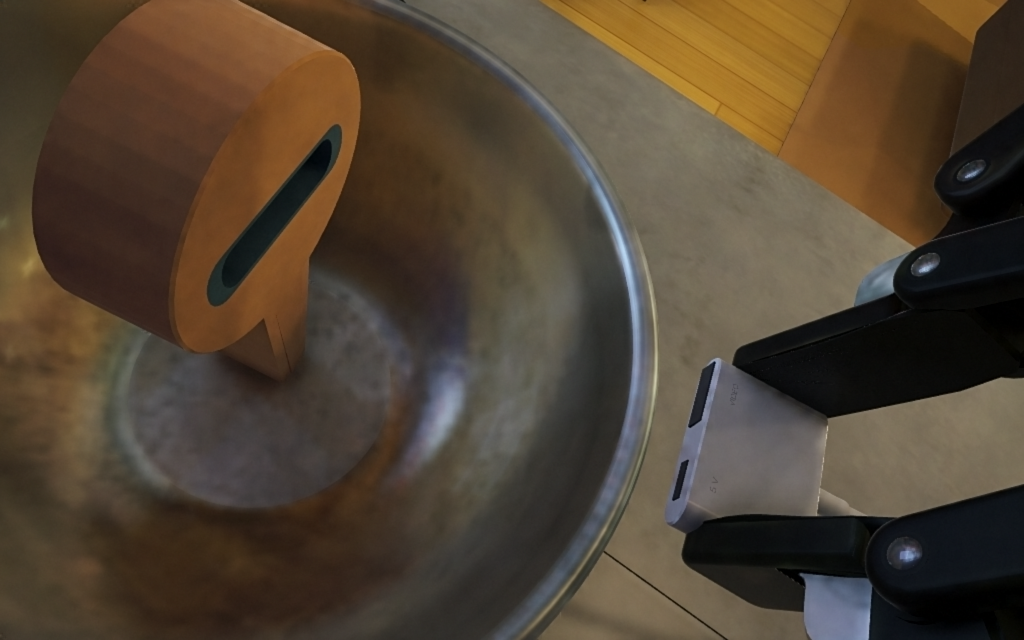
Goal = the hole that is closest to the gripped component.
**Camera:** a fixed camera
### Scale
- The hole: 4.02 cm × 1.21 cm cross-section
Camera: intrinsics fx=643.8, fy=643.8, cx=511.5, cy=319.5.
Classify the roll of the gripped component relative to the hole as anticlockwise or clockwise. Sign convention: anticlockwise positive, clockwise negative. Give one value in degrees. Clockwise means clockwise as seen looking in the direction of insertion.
-1
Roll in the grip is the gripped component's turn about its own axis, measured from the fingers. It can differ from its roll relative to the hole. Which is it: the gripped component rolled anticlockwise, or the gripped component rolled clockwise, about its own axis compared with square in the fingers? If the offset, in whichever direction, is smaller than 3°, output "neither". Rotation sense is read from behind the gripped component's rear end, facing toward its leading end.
neither
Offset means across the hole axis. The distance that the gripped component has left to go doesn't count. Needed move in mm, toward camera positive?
-8.1 mm
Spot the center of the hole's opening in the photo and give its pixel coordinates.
(281, 210)
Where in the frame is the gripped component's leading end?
(689, 433)
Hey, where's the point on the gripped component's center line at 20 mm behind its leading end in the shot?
(779, 478)
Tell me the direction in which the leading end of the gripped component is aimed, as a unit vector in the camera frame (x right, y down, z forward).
[-0.90, -0.44, -0.01]
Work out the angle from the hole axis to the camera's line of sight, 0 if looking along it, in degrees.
70°
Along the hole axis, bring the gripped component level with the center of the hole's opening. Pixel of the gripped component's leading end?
(260, 217)
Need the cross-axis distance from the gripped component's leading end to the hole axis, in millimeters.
8.7 mm
